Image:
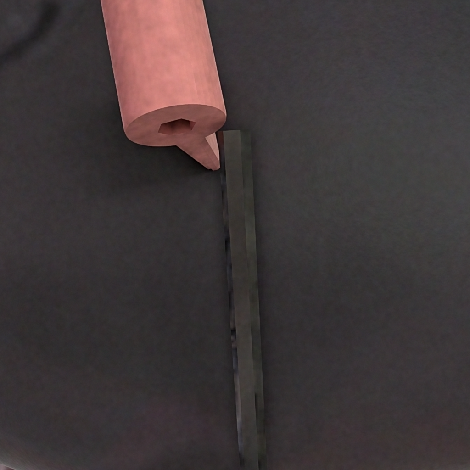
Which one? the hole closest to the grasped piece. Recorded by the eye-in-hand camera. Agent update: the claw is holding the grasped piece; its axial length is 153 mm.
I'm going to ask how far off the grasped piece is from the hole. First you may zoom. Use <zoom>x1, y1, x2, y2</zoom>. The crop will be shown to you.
<zoom>100, 40, 340, 280</zoom>
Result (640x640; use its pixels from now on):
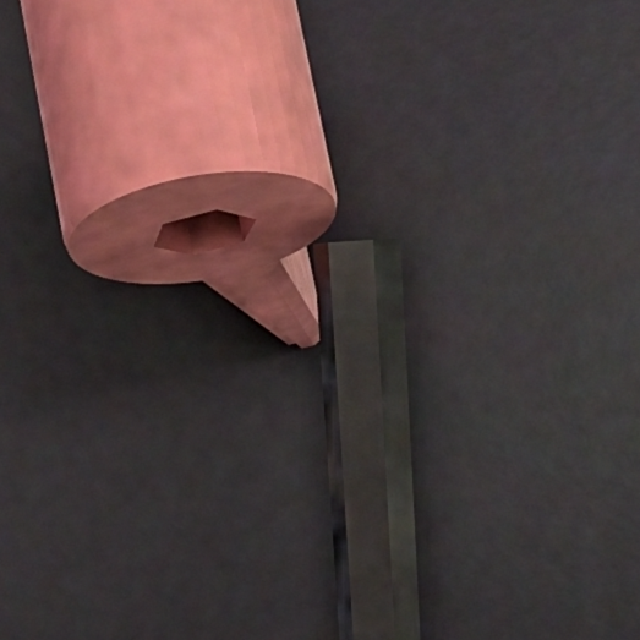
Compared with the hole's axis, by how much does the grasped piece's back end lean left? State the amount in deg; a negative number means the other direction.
+8
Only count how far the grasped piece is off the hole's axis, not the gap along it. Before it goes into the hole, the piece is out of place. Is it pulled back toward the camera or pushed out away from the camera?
Pushed out
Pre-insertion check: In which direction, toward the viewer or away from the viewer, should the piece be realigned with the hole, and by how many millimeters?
Toward the viewer, 1.6 mm
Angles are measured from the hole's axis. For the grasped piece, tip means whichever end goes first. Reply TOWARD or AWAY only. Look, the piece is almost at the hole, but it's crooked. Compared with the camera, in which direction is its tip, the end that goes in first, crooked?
TOWARD
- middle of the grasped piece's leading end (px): (356, 241)
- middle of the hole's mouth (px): (204, 233)
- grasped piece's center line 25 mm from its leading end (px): (377, 620)
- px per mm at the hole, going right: 16.3
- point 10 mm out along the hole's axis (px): (235, 389)
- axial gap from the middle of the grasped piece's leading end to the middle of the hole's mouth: 1.8 mm
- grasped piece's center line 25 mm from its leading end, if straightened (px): (439, 633)
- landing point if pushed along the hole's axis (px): (350, 214)
